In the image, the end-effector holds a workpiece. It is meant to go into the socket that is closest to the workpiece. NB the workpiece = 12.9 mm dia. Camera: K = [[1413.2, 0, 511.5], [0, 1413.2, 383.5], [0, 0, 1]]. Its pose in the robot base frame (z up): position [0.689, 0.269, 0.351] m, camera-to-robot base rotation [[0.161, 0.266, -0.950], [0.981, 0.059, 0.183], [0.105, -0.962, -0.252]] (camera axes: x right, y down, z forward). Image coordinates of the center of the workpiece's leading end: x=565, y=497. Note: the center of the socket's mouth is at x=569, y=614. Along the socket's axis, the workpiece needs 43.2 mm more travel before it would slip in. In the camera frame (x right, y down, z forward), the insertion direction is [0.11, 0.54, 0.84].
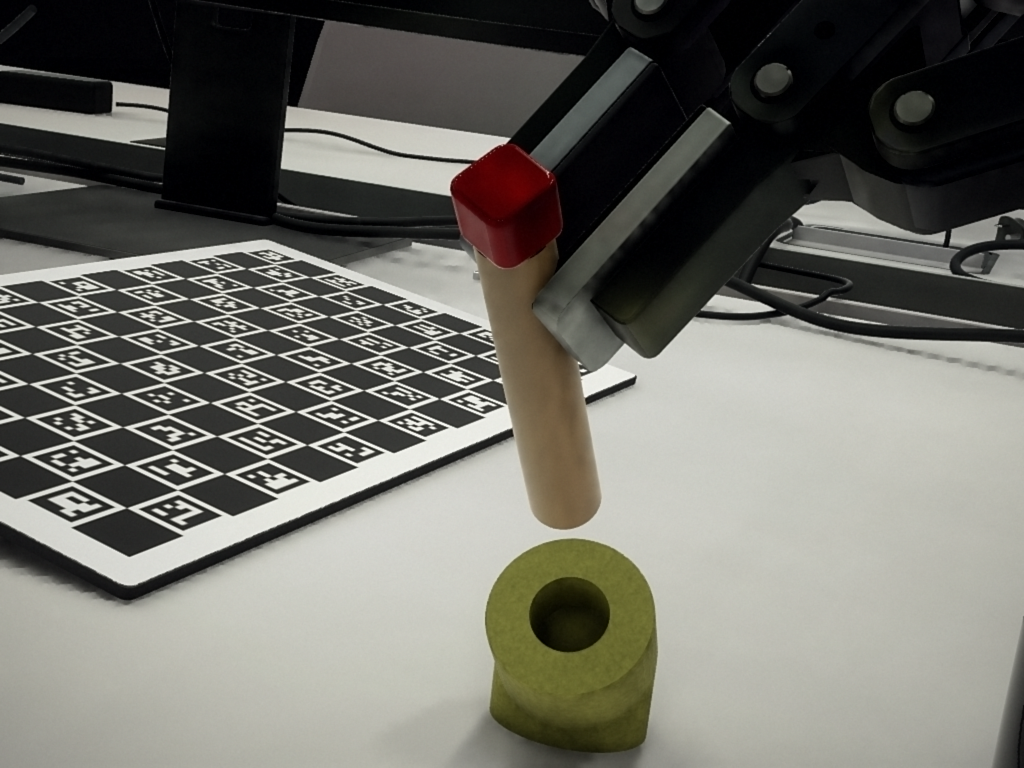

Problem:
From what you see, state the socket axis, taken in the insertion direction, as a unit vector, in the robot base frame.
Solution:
[-0.63, 0.29, -0.72]

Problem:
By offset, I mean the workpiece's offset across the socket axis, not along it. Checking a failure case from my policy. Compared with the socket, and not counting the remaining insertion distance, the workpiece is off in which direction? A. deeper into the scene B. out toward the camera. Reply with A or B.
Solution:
A

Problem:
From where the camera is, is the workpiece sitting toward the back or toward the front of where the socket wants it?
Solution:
back

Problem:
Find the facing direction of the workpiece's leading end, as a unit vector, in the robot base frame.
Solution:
[-0.62, 0.31, -0.72]

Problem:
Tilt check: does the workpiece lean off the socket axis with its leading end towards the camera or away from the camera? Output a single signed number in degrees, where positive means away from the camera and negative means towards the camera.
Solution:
-0.4

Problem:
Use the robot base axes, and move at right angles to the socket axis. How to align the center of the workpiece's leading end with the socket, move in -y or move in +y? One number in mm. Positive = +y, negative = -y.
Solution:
-2.7

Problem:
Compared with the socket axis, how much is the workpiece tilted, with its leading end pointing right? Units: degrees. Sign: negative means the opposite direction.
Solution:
0.7
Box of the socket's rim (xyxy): [529, 576, 610, 652]
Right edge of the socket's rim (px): x=609, y=606
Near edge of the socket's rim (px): x=576, y=651
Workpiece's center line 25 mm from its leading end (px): x=550, y=423
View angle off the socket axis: 23.8 degrees
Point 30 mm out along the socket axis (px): x=556, y=548
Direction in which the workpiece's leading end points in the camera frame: [0.13, 0.54, 0.83]
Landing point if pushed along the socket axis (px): x=582, y=597
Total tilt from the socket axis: 0.8 degrees
